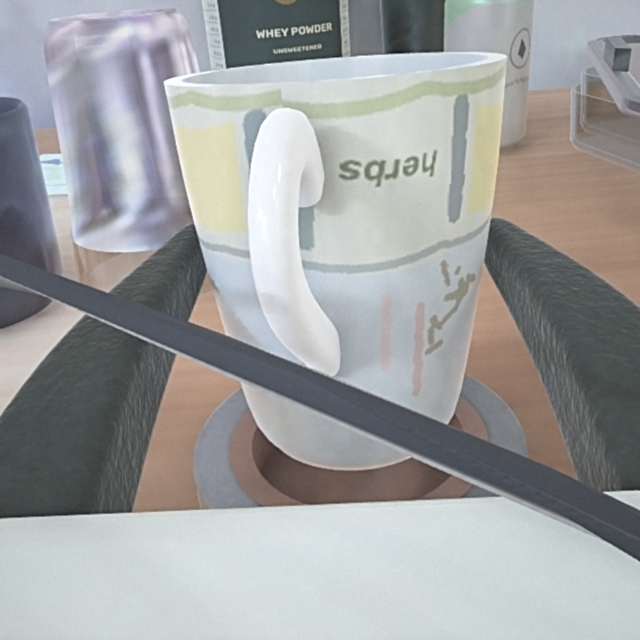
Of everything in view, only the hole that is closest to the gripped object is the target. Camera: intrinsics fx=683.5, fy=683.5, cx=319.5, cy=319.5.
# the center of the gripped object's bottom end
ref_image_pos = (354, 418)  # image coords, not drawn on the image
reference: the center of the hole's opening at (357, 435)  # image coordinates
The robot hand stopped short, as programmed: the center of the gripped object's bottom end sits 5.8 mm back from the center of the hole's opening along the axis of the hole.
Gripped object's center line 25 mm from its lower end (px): (349, 333)
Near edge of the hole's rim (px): (361, 511)
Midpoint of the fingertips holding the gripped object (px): (343, 234)
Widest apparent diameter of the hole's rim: 213 px
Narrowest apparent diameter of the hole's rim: 133 px
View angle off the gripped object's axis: 58°
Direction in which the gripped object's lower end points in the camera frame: [0.07, 0.91, 0.40]
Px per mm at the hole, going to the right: 3.7
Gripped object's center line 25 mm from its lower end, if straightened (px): (349, 336)
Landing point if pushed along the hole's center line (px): (355, 436)

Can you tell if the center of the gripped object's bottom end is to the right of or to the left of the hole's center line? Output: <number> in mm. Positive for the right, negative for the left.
-0.4

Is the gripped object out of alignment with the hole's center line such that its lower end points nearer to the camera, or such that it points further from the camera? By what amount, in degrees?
4° nearer
